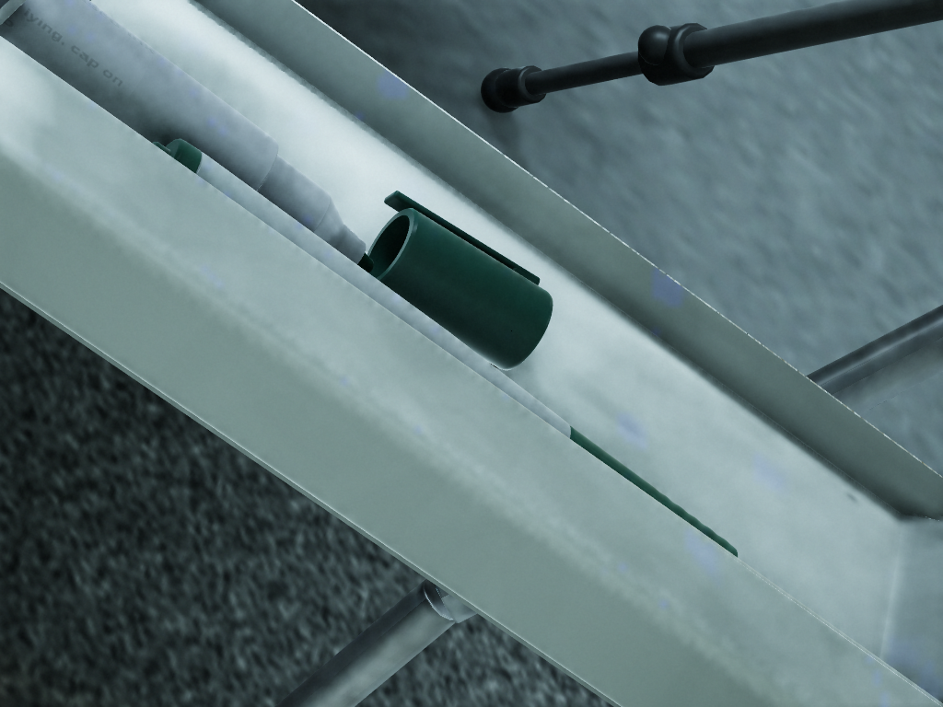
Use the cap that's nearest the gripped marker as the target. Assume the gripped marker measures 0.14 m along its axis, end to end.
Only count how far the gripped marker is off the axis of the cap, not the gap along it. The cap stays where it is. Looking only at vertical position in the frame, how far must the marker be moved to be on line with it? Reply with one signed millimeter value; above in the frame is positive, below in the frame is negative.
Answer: +5.3 mm
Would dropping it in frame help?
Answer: No
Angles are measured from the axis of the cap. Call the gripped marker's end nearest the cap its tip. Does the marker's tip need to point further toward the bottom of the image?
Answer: No
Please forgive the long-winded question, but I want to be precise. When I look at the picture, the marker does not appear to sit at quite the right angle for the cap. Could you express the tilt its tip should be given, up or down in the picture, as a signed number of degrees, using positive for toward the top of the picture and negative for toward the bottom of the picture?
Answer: +5.3°
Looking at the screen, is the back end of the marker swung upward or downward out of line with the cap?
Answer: upward
